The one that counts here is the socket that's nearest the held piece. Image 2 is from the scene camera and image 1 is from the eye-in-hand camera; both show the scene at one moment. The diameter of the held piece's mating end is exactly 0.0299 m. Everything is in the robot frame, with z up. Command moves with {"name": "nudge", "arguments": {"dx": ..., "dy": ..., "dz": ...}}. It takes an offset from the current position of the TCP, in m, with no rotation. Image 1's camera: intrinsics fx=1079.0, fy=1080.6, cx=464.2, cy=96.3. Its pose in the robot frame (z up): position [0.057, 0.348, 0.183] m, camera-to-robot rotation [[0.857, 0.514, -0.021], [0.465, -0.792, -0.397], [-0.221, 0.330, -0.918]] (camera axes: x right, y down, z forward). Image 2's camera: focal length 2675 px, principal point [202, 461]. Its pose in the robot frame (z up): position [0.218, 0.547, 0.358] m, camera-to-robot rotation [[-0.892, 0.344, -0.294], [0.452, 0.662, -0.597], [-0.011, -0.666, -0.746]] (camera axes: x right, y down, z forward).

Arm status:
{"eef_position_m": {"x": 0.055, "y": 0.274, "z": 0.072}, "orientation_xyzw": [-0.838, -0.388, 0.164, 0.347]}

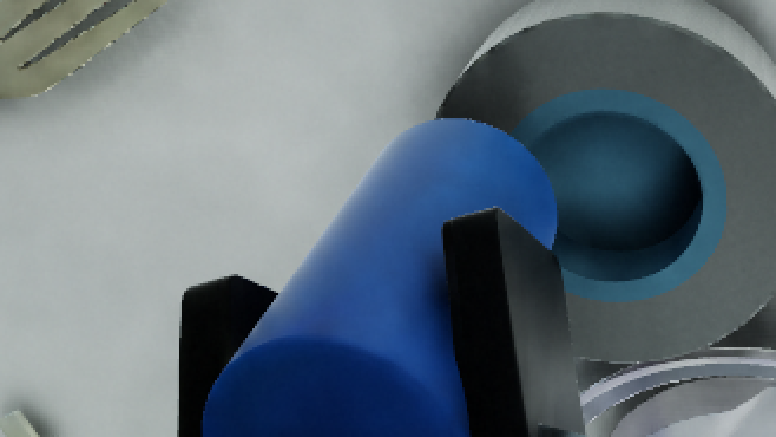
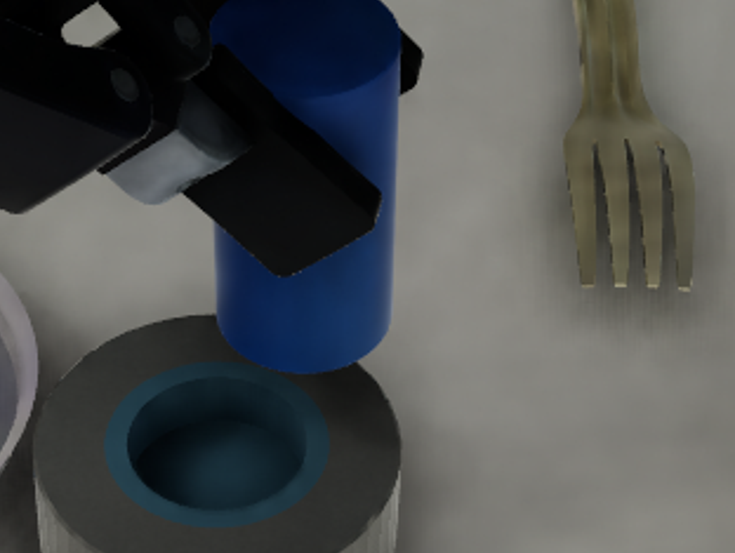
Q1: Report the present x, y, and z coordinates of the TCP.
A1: {"x": 0.055, "y": 0.274, "z": 0.072}
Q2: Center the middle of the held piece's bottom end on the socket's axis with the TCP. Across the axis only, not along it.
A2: {"name": "nudge", "arguments": {"dx": 0.020, "dy": 0.007, "dz": 0.000}}
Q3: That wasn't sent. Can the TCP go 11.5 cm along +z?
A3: {"name": "nudge", "arguments": {"dx": 0.000, "dy": 0.000, "dz": 0.115}}
